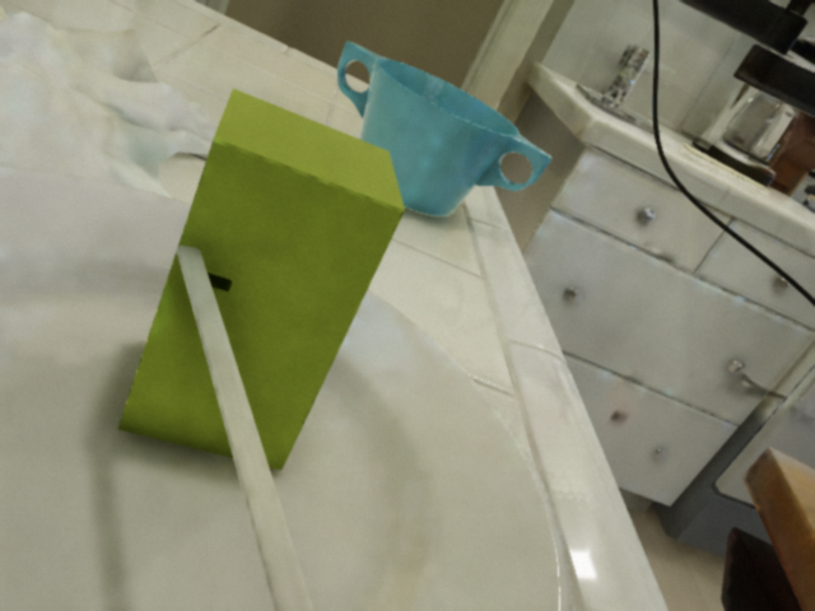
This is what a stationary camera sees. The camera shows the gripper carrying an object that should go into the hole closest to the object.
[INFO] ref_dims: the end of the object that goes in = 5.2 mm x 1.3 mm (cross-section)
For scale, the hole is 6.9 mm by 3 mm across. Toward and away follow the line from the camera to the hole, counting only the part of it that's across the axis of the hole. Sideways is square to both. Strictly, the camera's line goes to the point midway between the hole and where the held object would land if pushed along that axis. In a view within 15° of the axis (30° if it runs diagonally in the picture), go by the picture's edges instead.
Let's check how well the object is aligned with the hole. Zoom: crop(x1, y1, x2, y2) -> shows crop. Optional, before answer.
crop(100, 160, 300, 360)
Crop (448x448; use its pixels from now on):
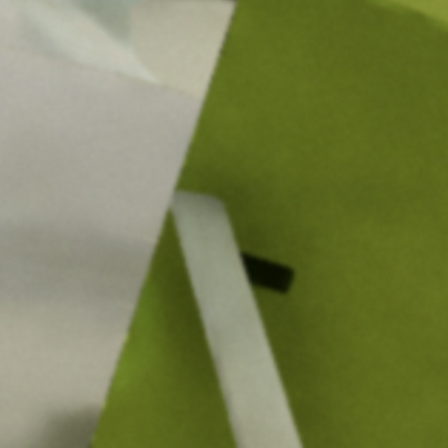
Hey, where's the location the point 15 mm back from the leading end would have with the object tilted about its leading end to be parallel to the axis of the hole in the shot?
[168, 275]
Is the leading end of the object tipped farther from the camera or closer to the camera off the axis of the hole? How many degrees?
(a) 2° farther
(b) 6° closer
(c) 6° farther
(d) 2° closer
d
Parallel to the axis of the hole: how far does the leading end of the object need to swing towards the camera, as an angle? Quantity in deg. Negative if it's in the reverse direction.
-2
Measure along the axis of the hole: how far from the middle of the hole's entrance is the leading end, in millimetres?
1.3 mm
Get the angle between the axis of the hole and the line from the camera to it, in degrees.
29
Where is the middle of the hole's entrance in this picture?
[257, 271]
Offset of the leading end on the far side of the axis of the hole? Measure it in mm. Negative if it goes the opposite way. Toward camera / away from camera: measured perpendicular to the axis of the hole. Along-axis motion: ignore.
-6.4
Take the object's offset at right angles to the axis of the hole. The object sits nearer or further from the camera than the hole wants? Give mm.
Nearer, 6.4 mm.
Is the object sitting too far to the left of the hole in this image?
Yes
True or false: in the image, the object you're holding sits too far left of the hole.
True
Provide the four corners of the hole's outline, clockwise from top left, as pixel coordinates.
[226, 247], [297, 270], [287, 295], [217, 272]
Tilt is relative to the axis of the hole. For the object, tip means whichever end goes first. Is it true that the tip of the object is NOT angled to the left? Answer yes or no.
no
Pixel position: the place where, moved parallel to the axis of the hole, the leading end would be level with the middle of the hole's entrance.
[197, 192]
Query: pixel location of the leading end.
[195, 199]
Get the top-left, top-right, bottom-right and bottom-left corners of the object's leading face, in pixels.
[170, 189], [222, 197], [219, 208], [167, 200]
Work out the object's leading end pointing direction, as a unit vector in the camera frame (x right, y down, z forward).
[-0.37, -0.59, 0.72]
